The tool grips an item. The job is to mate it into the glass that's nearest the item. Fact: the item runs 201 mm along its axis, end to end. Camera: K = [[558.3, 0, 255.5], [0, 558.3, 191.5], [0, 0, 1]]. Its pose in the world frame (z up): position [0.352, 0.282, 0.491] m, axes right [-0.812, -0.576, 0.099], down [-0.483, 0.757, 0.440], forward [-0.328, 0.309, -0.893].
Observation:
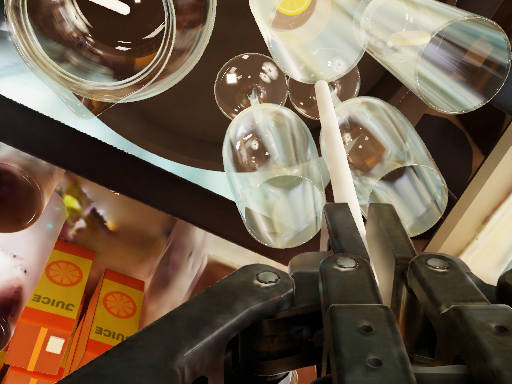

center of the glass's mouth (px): (318, 33)
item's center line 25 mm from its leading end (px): (323, 99)
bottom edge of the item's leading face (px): (320, 93)
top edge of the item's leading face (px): (321, 80)
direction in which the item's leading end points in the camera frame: [0.05, -0.44, 0.90]
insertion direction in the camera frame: [-0.10, -0.44, 0.89]
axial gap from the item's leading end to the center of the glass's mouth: 0.3 cm
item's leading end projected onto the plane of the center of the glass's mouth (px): (320, 85)
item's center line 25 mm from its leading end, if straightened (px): (330, 98)
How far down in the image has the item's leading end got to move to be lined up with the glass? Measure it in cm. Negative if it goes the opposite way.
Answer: -3.1
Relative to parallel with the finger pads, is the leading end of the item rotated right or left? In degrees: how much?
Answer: 3 degrees right
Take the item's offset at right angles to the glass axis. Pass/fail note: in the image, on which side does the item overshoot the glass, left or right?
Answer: Right
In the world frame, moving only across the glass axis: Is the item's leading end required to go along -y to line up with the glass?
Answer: yes
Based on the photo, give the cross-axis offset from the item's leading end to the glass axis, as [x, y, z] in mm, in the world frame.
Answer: [19.7, -23.7, 0.0]
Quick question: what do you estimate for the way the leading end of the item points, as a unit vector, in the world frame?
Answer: [-0.12, -0.08, -0.99]
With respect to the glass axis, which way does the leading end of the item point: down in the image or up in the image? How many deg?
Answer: 0 degrees
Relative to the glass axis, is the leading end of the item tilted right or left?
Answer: right
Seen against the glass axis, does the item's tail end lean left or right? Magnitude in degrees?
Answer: 8 degrees left
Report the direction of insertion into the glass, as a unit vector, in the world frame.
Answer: [0.00, 0.00, -1.00]
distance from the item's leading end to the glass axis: 3.1 cm
